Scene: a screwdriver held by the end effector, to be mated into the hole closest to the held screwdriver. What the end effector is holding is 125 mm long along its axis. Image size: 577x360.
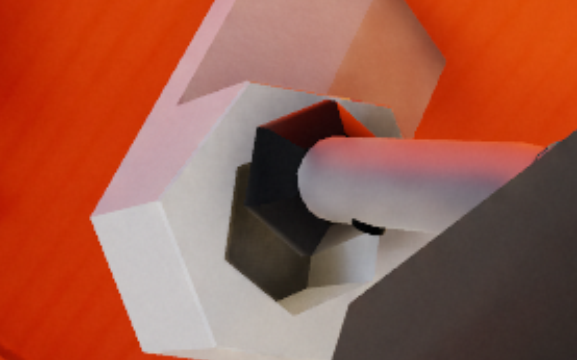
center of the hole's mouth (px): [305, 224]
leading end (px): [310, 177]
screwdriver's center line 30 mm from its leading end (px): [439, 186]
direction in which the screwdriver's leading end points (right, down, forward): [-0.41, 0.00, 0.91]
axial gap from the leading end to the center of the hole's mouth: 3 mm
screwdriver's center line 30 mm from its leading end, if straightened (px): [427, 150]
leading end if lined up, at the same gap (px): [314, 222]
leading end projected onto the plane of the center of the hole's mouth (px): [301, 179]
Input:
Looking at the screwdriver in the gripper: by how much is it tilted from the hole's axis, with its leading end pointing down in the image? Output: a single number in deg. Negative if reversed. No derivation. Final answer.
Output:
-6
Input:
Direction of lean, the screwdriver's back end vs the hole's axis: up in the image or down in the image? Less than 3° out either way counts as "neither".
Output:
down
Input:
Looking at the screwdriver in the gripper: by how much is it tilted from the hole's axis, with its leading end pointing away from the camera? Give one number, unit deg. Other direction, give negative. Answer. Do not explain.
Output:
-1
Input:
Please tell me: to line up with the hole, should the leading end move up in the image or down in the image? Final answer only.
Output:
down
